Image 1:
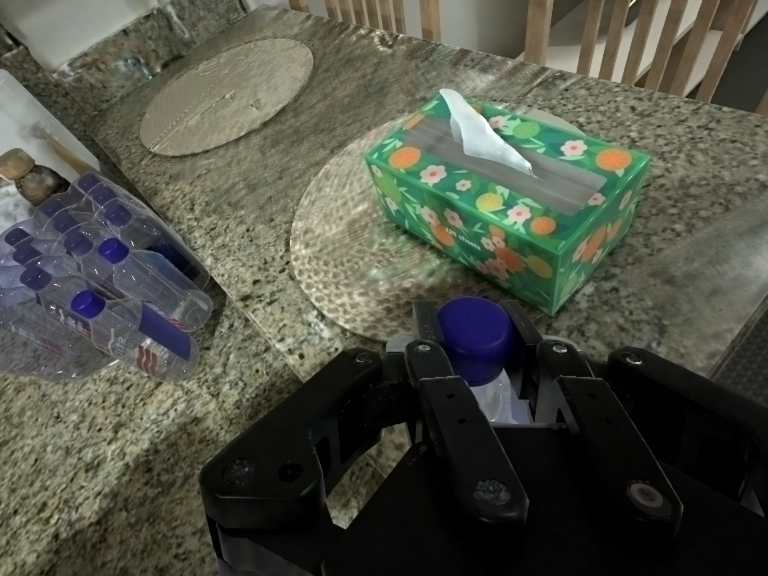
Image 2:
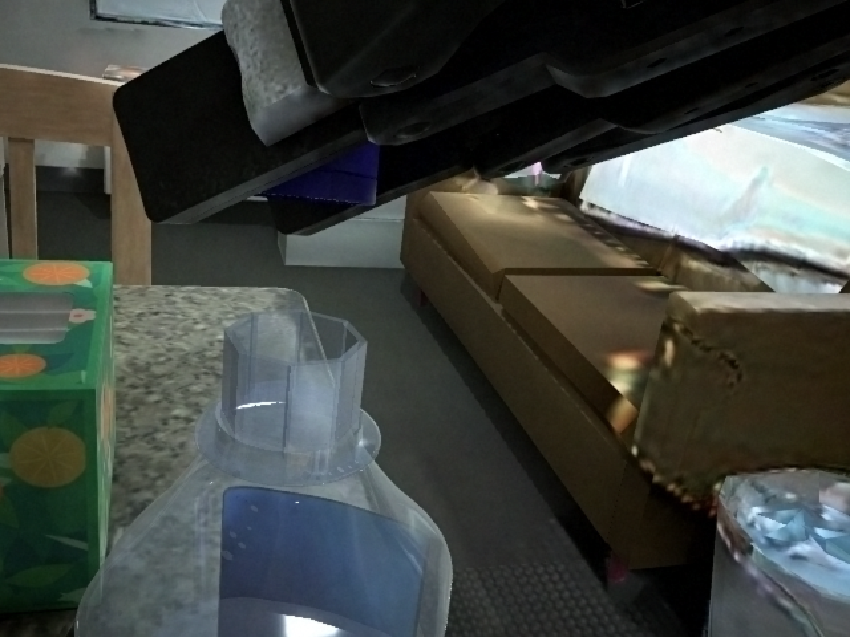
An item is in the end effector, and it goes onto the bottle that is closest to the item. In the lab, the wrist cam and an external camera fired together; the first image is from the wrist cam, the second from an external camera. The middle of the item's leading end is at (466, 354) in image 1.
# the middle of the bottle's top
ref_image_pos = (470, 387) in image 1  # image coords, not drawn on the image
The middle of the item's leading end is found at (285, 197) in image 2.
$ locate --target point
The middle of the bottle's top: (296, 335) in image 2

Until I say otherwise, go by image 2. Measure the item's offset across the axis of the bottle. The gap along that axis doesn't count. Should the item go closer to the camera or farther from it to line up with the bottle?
Closer
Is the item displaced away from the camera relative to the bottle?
Yes
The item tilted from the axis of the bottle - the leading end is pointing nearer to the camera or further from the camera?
Nearer
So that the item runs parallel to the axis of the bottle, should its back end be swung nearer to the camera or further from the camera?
Nearer
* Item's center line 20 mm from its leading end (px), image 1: (474, 322)
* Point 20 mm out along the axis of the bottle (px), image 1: (465, 369)
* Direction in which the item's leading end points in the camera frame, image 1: [0.02, 0.70, 0.72]
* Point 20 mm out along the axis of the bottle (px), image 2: (304, 222)
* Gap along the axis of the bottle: 22.7 mm
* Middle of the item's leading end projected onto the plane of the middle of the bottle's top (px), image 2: (277, 325)
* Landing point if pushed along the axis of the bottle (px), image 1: (472, 376)
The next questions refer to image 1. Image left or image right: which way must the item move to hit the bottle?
Image left
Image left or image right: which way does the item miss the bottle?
Image right
